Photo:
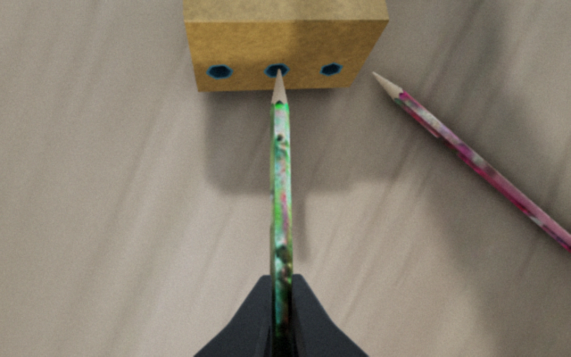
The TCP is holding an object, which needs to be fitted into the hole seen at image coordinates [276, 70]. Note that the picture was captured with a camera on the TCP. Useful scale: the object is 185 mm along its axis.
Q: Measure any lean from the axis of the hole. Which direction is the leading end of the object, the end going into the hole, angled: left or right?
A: right

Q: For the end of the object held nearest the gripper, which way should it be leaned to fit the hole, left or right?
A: right

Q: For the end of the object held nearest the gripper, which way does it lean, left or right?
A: left

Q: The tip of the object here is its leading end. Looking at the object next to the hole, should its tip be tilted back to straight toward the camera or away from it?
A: Its tip should be tilted back toward the camera.

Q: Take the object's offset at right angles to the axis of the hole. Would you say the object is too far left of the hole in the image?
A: No

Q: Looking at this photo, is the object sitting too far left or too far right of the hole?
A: It's sitting too far right.

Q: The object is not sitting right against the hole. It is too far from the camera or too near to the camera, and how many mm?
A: Too near to the camera, by 9 mm.
